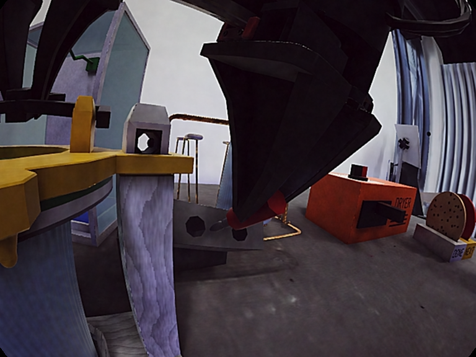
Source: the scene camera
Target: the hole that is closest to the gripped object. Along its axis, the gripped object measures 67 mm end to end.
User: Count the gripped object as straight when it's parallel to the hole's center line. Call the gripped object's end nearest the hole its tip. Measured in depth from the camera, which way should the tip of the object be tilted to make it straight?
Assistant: Away from the camera
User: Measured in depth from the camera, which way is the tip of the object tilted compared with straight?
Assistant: Toward the camera
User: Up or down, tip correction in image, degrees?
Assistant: Up 6°
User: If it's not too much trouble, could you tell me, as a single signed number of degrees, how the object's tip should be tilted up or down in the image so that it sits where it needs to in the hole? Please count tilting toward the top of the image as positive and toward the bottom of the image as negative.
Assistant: +6°
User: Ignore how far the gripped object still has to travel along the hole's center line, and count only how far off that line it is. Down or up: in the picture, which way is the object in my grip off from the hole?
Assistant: down
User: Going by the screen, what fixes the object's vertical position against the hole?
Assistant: Bring it higher
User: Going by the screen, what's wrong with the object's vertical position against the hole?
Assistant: It's low
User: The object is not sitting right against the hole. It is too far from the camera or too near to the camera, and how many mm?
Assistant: Too far from the camera, by 10.4 mm.
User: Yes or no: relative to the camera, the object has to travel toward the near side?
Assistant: Yes
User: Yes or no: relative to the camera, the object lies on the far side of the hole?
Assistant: Yes
